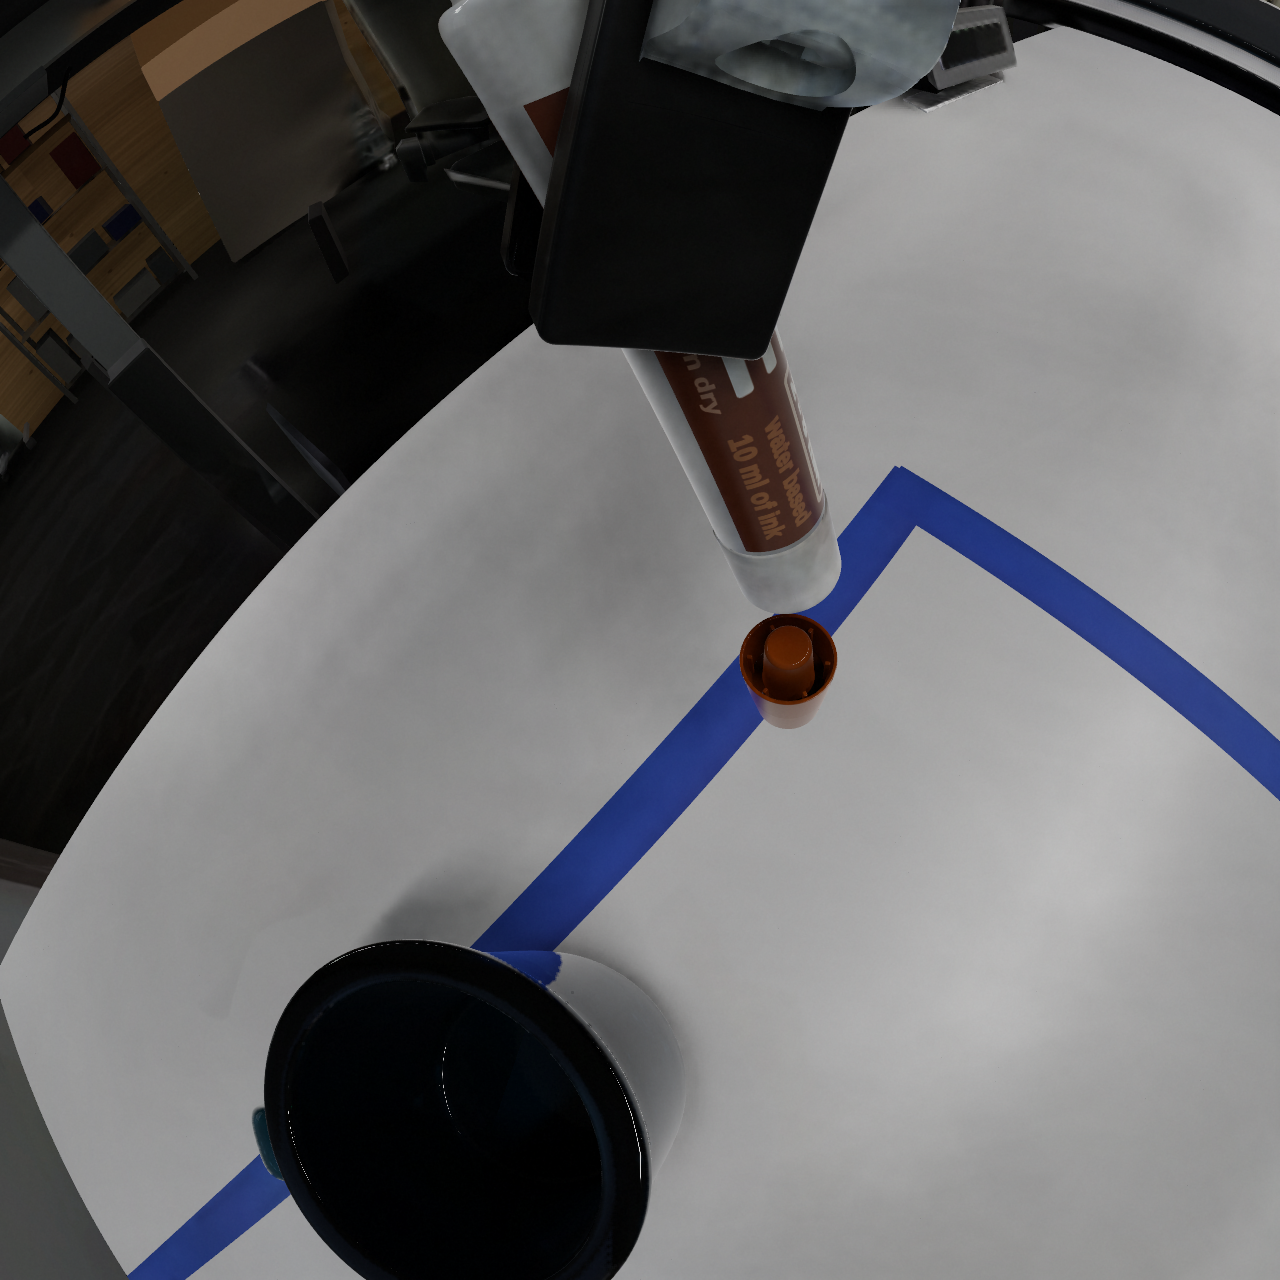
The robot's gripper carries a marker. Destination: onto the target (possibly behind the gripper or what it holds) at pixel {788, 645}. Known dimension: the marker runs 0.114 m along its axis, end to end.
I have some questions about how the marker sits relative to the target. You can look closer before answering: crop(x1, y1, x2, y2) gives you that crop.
crop(620, 430, 910, 720)
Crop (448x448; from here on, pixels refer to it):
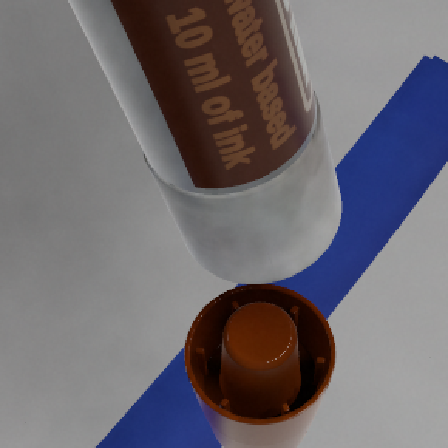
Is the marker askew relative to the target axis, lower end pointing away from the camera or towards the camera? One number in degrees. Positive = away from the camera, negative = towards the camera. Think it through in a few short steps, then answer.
If it were straight, the marker would be seen about 31° from end-on
It's seen about 36° from end-on
Its upper end leans 36 - 31 = 5° away from the camera, so its lower end points towards the camera
So: -5
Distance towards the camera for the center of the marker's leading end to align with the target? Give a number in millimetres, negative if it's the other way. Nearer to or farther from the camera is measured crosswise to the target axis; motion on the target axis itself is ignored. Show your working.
Lower end at [261, 214], target at [259, 333]
Gap along the axis ≈ 13.2 mm
Pushed straight on, it lands at [262, 270]
Its miss has a component of 62.2 px away from the camera
Scale that way ≈ 7.61 px/mm
Offset = 62.2 / 7.61 = 8.2 mm
So: 8.2
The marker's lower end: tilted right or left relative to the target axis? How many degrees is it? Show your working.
Lower end at [261, 214]
20 mm back along its center line: [218, 95]
If it were straight, that would be at [258, 104]
The difference has a component of 39.5 px left
At about 10.76 px/mm, that's 39.5 / 10.76 = 3.7 mm
Its upper end leans asin(3.7 / 20) = 11° that way, so its lower end points right
So: right, 11 degrees
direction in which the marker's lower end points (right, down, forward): [0.38, 0.47, 0.80]
